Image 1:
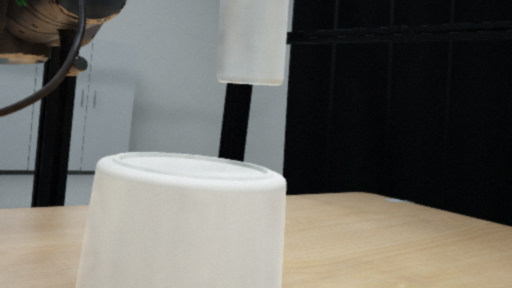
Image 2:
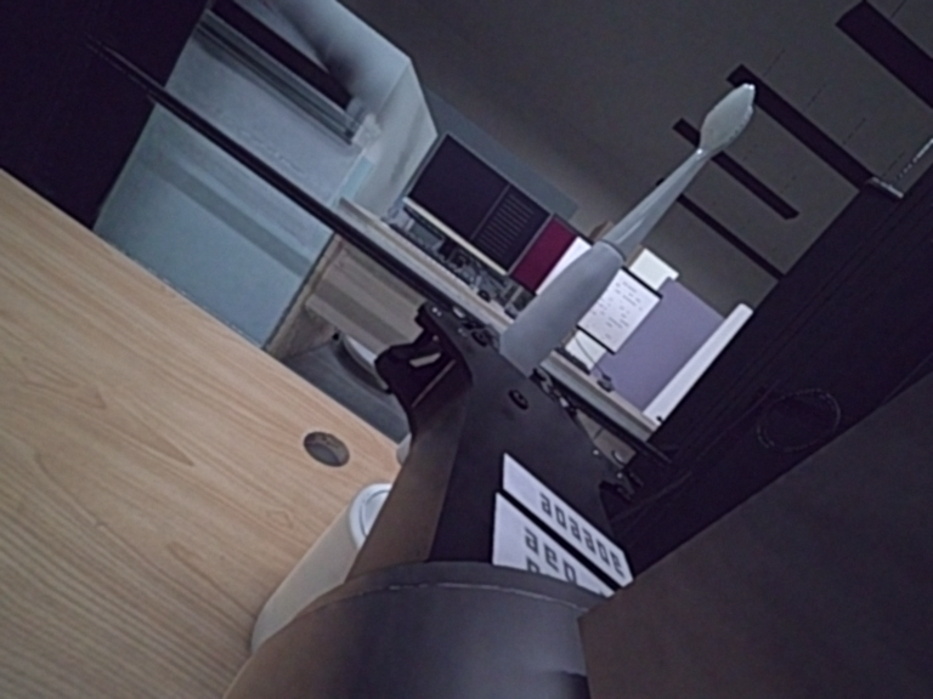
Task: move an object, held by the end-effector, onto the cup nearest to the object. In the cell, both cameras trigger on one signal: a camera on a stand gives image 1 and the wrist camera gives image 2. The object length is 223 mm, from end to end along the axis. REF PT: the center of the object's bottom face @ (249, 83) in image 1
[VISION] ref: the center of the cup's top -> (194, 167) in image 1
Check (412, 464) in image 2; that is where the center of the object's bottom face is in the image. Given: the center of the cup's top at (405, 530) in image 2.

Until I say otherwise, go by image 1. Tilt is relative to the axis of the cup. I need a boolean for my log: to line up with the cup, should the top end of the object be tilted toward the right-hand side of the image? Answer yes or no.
yes
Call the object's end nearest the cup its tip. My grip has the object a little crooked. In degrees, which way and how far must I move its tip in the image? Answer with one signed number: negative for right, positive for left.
4°
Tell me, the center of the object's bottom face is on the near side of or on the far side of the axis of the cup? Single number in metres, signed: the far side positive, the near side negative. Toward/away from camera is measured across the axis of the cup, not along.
0.008
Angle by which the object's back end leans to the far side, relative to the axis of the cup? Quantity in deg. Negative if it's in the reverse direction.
-4
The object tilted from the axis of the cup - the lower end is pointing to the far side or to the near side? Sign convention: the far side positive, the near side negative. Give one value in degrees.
4
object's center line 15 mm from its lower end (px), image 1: (252, 41)
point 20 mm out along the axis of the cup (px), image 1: (200, 110)
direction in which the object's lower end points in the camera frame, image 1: [-0.06, 0.99, 0.14]
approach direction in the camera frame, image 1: [-0.11, 0.99, 0.07]
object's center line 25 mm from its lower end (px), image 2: (443, 431)
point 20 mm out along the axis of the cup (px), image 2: (426, 503)
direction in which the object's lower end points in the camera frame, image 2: [-0.66, 0.73, 0.16]
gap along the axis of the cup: 0.032 m
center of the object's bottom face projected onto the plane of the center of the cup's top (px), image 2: (380, 507)
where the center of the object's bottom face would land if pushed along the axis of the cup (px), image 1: (240, 169)
